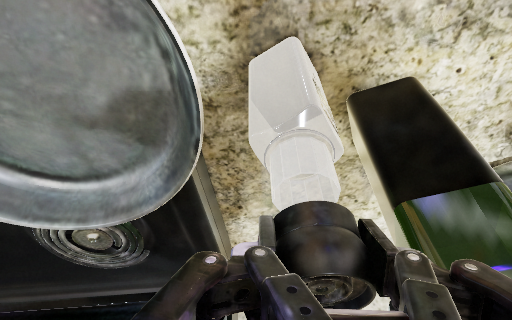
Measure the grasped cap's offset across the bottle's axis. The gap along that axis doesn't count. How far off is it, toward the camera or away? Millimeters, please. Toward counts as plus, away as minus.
-2.2 mm
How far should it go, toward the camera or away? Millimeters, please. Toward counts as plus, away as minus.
+2.2 mm
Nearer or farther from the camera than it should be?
farther
